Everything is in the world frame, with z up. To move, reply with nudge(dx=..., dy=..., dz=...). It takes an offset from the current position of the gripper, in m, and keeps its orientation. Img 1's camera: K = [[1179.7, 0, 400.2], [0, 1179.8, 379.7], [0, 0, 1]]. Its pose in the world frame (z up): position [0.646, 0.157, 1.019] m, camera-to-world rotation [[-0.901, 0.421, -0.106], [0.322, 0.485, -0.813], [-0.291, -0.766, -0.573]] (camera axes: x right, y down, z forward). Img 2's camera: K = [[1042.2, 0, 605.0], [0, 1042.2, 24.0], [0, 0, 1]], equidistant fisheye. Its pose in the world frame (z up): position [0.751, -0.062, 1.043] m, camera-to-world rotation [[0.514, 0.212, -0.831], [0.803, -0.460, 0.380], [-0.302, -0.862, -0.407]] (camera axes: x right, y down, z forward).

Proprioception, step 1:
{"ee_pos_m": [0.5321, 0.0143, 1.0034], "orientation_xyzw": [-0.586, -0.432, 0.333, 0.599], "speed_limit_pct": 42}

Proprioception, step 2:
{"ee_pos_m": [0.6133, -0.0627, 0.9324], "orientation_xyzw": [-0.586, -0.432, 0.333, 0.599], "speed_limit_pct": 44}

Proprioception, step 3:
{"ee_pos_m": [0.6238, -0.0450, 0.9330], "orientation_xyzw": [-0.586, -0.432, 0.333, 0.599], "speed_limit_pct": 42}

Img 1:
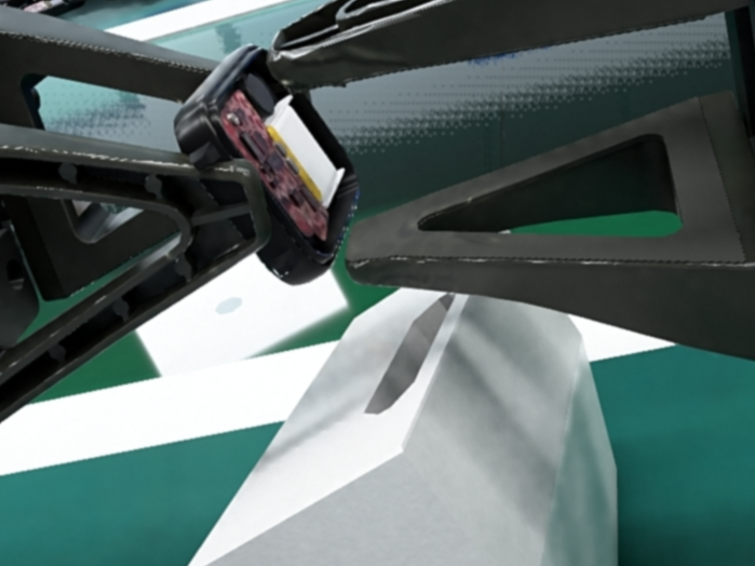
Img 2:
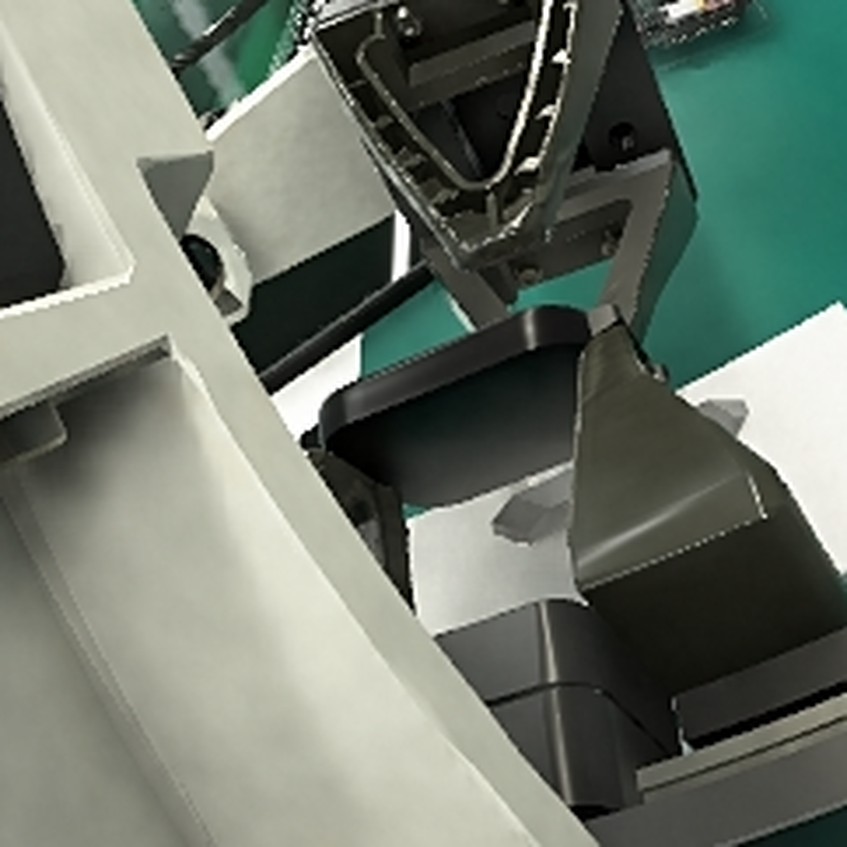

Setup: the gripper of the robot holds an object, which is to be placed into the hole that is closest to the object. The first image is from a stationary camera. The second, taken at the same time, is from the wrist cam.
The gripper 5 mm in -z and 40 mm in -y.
nudge(dx=0.0000, dy=-0.0400, dz=-0.0050)
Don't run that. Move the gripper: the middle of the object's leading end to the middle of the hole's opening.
nudge(dx=-0.0056, dy=0.0123, dz=-0.0217)
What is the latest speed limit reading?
42%
